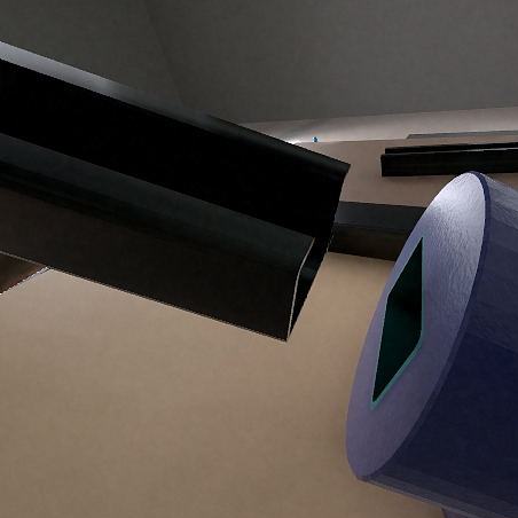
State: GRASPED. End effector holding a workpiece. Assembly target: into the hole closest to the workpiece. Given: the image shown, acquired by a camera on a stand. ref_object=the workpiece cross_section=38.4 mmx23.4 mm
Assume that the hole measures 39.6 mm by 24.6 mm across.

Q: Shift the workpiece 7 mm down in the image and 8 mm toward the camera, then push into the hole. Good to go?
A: Not yet. That move goes the wrong way. Swing the workpiece's tail end 4 degrees up in the image and 2 degrees toward the camera, pivoting on its leading end. Twist it 9 degrees counterclockwise, as seen from its tail end. Shift the workpiece 7 mm down in the image and 8 mm away from the camera. Then guide it straight in.
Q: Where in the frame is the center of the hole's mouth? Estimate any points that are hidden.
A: (399, 311)
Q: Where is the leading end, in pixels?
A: (321, 248)
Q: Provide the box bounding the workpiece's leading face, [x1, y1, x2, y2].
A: [285, 163, 351, 347]
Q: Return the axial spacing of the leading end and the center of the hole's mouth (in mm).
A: 24 mm
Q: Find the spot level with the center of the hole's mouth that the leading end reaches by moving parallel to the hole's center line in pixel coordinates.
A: (417, 287)
